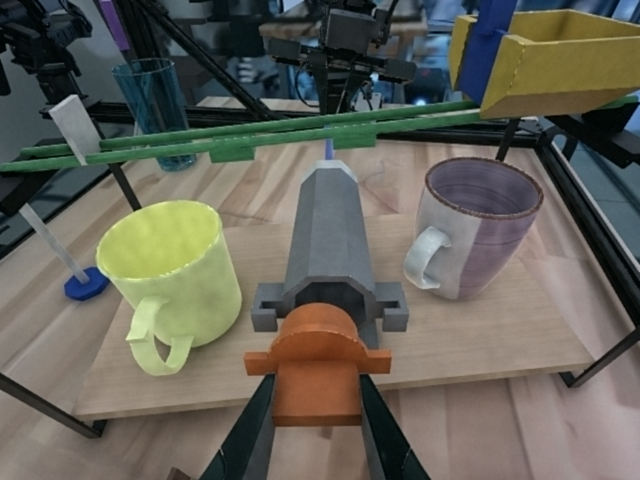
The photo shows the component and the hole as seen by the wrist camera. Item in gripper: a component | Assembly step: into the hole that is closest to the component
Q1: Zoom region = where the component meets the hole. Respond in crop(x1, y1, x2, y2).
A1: crop(190, 220, 450, 480)
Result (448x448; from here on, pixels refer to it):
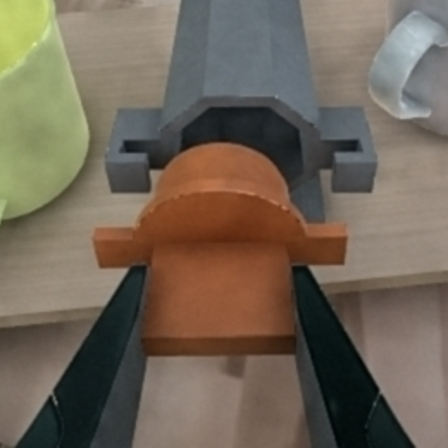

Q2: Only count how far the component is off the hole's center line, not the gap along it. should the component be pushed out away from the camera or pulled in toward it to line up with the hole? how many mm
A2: pulled in toward the camera, 3 mm

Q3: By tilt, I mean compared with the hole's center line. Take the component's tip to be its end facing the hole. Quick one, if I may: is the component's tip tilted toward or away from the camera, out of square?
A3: Away

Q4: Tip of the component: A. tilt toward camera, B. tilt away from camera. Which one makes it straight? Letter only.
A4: A

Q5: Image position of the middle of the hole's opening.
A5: [240, 155]

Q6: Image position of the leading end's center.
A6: [221, 188]

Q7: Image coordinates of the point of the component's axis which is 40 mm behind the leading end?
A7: [219, 320]

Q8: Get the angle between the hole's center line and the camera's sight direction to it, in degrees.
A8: 48 degrees

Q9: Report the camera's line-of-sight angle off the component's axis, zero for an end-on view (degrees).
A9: 47 degrees

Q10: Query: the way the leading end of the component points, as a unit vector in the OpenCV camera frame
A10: [0.01, -0.52, 0.86]

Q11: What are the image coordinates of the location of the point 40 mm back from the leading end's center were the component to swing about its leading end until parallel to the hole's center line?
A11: [216, 327]

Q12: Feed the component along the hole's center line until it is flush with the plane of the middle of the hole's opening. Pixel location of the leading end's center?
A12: [222, 161]

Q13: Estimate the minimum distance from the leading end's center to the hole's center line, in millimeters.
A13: 6 mm
